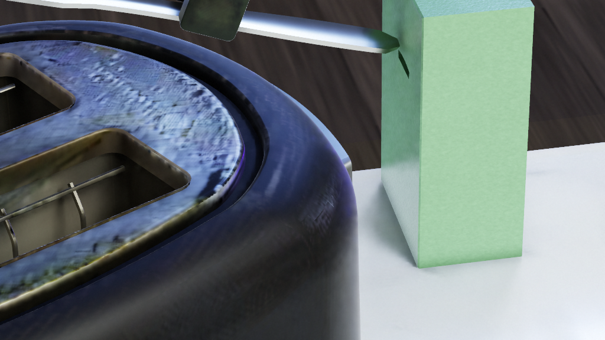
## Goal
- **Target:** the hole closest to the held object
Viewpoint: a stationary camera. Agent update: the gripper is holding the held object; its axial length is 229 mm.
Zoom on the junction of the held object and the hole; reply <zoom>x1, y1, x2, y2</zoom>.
<zoom>230, 0, 450, 220</zoom>
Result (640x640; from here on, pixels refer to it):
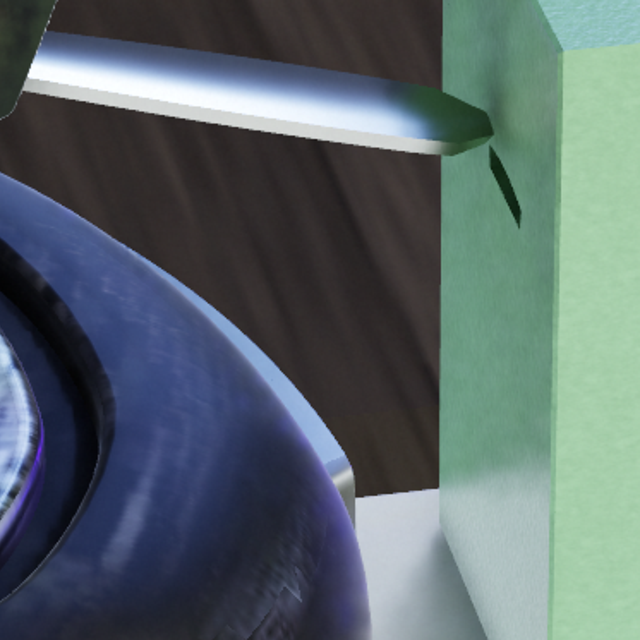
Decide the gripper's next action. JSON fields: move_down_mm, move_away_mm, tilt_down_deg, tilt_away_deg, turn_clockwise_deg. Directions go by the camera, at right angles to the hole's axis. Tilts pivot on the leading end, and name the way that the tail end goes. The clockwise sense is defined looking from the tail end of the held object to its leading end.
{"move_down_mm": 7.8, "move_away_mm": -2.6, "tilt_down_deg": 14, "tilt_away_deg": 6, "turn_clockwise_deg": 0}
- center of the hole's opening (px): (505, 184)
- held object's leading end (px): (488, 126)
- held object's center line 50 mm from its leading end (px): (126, 72)
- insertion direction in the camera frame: [0.98, -0.11, 0.15]
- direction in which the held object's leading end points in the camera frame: [0.96, 0.13, 0.26]
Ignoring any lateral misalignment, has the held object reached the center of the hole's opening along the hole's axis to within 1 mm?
yes
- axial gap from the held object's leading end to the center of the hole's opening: 1.0 mm
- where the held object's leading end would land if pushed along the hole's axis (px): (495, 126)
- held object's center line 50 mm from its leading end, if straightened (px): (117, 164)
